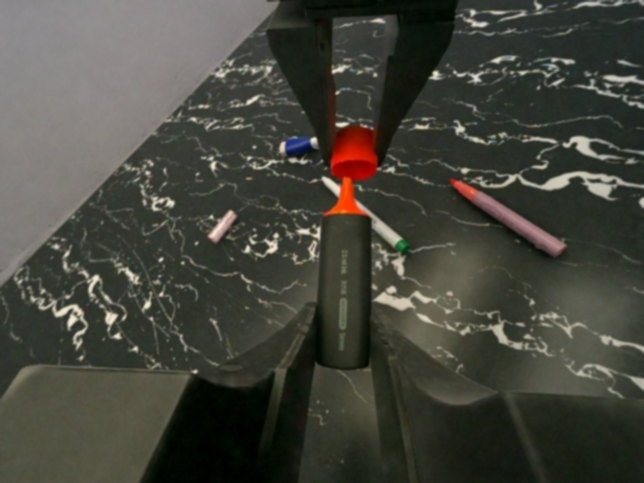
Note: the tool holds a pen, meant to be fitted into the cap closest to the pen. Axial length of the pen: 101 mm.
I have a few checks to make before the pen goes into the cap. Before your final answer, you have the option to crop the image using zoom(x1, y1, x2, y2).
zoom(310, 140, 420, 250)
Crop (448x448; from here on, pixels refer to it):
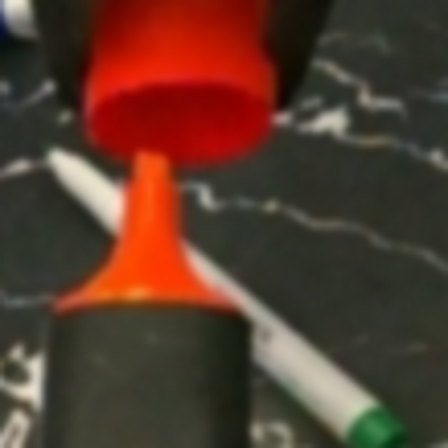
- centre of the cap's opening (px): [179, 124]
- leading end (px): [152, 152]
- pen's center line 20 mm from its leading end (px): [149, 278]
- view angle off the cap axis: 43 degrees
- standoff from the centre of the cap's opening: 6 mm
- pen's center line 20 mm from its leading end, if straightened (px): [147, 260]
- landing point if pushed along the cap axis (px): [153, 124]
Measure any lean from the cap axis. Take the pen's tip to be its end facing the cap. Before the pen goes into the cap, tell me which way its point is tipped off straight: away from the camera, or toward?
Toward
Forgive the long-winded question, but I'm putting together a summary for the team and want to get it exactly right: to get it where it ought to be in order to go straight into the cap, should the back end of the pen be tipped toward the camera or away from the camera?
Toward
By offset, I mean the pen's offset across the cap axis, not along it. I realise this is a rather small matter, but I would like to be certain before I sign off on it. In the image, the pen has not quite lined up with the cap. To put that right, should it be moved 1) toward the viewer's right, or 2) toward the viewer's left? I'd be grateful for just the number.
1
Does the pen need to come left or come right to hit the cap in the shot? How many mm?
Right, 4 mm
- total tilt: 12 degrees
